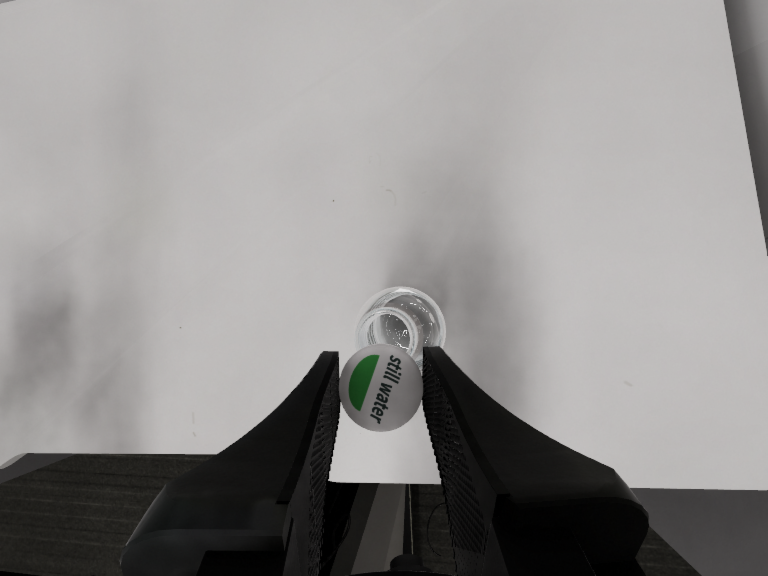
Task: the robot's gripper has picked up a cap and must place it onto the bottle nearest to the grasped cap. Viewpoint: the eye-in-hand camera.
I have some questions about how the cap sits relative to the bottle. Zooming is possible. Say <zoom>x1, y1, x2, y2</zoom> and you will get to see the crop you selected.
<zoom>220, 260, 500, 540</zoom>
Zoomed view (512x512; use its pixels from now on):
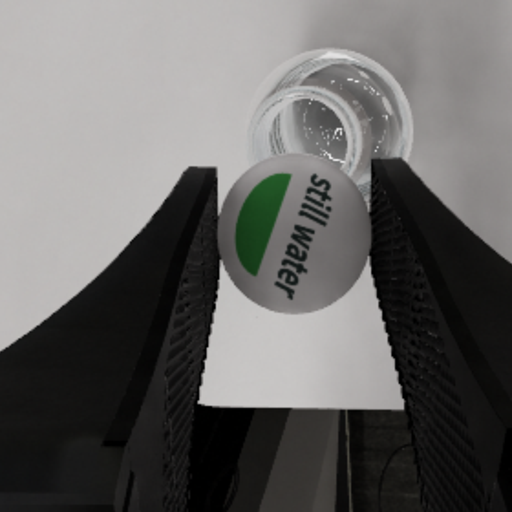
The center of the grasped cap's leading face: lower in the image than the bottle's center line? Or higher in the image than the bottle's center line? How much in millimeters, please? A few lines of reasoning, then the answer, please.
Leading end at (294, 225), bottle at (299, 144)
Gap along the axis ≈ 6.5 mm
Pushed straight on, it lands at (298, 219)
Its miss has a component of 75.4 px toward the bottom of the picture
Scale that way ≈ 4.43 px/mm
Offset = 75.4 / 4.43 = 17.0 mm
Final answer: Lower, 17.0 mm
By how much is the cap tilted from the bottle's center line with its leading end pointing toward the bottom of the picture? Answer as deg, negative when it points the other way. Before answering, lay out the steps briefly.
Leading end at (294, 225)
10 mm back along its center line: (294, 231)
If it were straight, that would be at (287, 236)
The difference has a component of 4.8 px toward the top of the picture
At about 5.12 px/mm, that's 4.8 / 5.12 = 0.9 mm
Its rear end leans asin(0.9 / 10) = 5° that way, so its leading end points toward the bottom of the picture
Final answer: 5
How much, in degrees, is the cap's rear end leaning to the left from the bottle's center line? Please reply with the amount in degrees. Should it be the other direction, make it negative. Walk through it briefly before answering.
Leading end at (294, 225)
10 mm back along its center line: (294, 231)
If it were straight, that would be at (287, 236)
The difference has a component of 7.1 px to the right
At about 4.94 px/mm, that's 7.1 / 4.94 = 1.4 mm
Its rear end leans asin(1.4 / 10) = 8° that way, so its leading end points to the left
Final answer: -8
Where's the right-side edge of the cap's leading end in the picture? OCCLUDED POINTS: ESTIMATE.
(367, 226)
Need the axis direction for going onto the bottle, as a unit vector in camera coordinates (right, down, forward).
[0.14, 0.09, 0.99]
